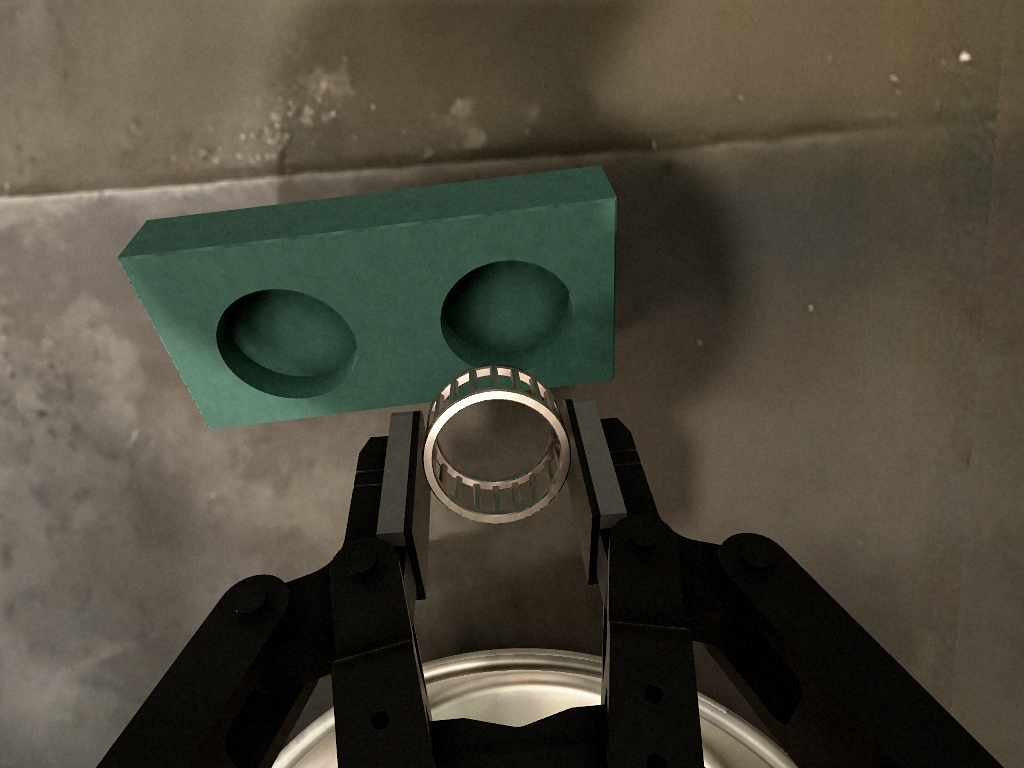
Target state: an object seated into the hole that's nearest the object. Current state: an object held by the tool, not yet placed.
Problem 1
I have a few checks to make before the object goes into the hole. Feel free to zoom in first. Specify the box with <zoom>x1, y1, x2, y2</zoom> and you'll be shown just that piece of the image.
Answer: <zoom>270, 160, 630, 520</zoom>
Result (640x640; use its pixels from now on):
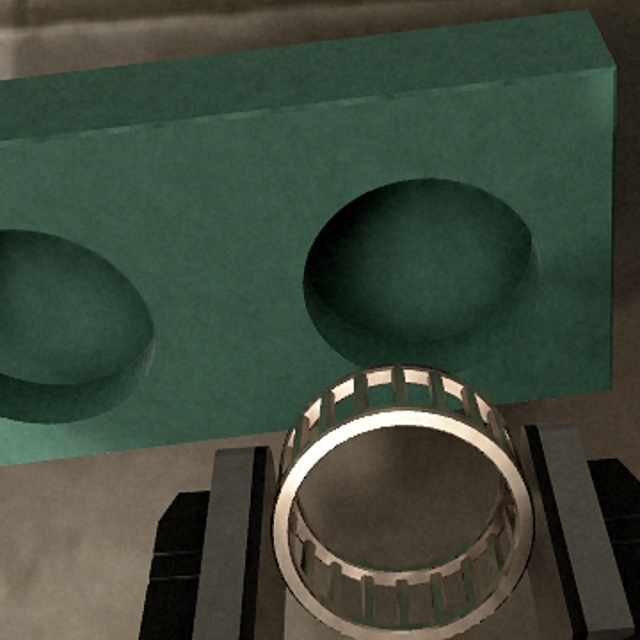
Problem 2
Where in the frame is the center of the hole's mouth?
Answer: (423, 285)
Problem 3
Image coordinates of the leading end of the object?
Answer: (399, 474)
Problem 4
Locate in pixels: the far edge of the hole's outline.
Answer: (432, 378)
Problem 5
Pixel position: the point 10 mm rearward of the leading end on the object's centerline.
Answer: (401, 505)
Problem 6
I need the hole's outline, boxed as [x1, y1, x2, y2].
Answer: [303, 178, 541, 378]
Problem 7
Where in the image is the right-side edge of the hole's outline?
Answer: (541, 271)
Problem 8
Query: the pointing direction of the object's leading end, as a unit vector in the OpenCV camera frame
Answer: [-0.06, -0.34, 0.94]
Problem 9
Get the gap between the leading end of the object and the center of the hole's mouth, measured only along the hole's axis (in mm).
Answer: 36
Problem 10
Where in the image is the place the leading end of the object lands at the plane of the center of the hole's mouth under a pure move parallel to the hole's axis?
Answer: (385, 324)
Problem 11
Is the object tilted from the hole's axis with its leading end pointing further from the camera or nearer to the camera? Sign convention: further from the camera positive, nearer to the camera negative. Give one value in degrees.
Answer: 19
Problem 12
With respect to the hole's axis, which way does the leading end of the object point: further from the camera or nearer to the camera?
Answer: Further
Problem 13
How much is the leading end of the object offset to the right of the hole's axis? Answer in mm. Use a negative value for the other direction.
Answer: -7
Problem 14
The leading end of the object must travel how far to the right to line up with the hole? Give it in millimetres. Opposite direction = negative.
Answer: 7
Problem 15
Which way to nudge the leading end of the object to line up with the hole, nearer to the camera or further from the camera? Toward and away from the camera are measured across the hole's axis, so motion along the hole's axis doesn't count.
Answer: Nearer
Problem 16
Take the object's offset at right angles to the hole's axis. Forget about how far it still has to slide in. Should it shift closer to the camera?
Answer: Yes
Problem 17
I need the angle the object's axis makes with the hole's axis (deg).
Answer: 19
